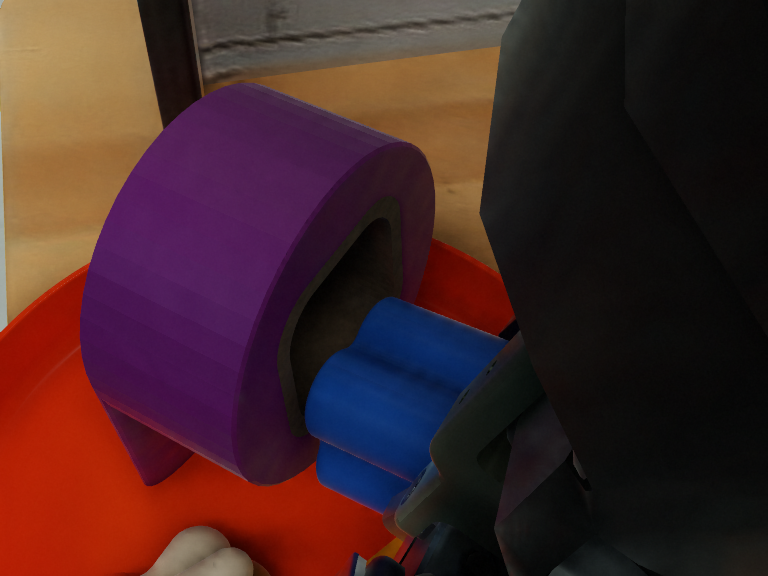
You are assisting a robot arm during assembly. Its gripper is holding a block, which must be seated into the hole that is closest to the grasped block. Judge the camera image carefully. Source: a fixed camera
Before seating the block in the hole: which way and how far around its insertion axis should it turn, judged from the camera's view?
counterclockwise 6°

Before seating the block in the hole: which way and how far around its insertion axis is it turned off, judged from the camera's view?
clockwise 6°

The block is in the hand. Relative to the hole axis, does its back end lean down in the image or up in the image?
Up

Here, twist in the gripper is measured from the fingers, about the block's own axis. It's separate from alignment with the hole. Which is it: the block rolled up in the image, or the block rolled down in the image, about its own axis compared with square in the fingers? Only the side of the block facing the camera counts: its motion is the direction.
Up

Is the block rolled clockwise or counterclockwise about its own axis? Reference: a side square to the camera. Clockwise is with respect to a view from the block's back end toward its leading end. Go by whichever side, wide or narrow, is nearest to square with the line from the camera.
Clockwise

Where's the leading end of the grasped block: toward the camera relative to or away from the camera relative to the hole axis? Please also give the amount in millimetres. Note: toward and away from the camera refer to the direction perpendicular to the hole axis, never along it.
Away, 11.8 mm

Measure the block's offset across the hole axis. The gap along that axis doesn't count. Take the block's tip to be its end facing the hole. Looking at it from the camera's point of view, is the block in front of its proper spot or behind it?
behind

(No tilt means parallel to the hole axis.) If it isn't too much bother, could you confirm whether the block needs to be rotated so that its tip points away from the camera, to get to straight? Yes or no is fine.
No

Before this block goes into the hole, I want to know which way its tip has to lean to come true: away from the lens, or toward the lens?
Toward the lens
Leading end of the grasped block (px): (358, 391)
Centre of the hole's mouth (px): (345, 318)
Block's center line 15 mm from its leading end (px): (419, 417)
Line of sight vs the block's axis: 65°
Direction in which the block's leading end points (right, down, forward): [-0.84, -0.32, 0.44]
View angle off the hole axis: 69°
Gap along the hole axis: 5.1 mm
